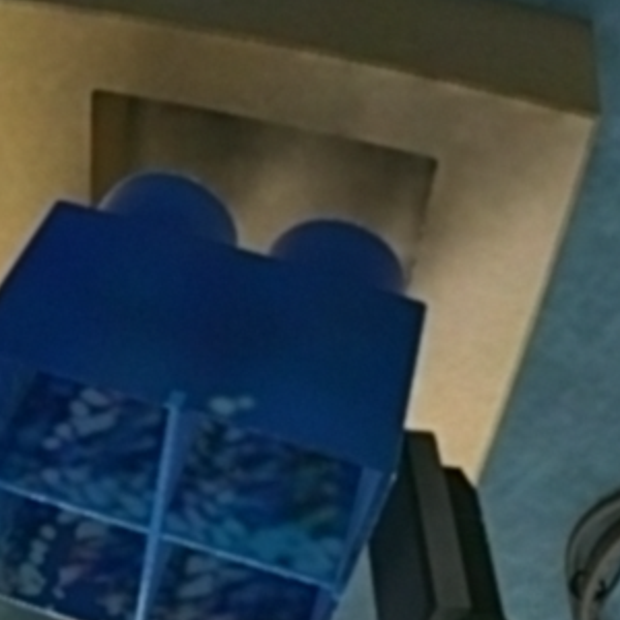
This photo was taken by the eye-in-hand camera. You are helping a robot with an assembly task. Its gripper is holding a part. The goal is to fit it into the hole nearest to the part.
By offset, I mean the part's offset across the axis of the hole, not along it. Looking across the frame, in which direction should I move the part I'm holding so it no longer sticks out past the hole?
To the left.
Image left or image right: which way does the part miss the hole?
Image right
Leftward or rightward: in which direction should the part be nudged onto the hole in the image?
Leftward
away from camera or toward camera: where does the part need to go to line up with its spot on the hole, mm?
toward camera, 1.6 mm
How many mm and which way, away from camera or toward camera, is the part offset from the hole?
1.6 mm away from the camera.
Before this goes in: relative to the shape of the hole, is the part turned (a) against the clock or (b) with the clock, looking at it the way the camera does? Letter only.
b
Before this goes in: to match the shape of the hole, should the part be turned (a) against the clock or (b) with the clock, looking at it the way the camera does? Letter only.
a
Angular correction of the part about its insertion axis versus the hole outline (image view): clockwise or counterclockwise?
counterclockwise
